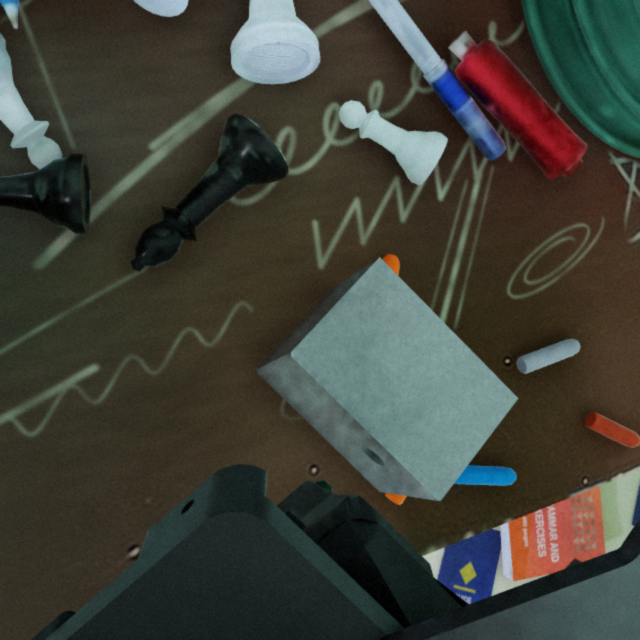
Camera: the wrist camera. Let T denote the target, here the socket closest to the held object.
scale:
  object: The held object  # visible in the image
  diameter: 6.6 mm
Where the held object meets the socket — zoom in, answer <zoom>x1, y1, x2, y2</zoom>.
<zoom>300, 380, 420, 500</zoom>
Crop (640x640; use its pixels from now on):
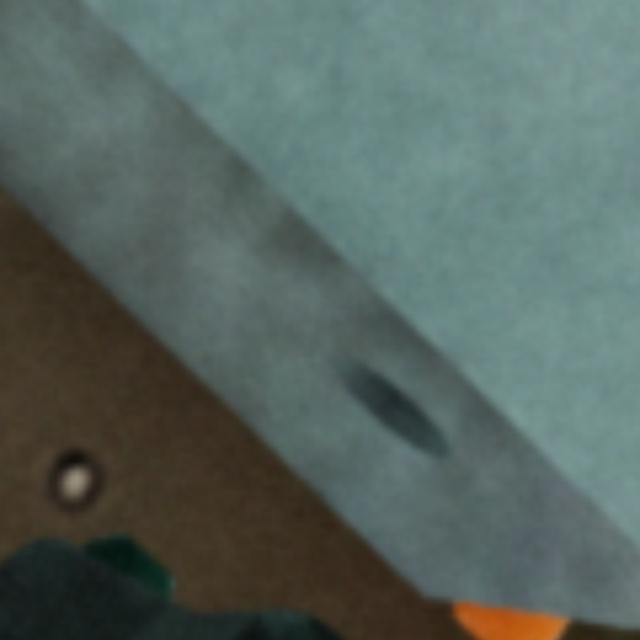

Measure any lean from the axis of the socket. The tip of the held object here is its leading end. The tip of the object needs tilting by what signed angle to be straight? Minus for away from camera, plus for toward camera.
-5°

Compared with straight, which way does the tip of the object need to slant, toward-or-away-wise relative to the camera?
Away from the camera

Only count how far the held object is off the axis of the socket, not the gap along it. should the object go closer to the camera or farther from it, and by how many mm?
farther from the camera, 4.3 mm
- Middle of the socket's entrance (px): [390, 406]
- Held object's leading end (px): [148, 556]
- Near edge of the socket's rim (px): [402, 392]
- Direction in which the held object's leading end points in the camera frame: [0.67, -0.71, 0.23]
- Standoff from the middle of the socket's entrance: 15.7 mm
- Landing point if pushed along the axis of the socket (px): [334, 333]
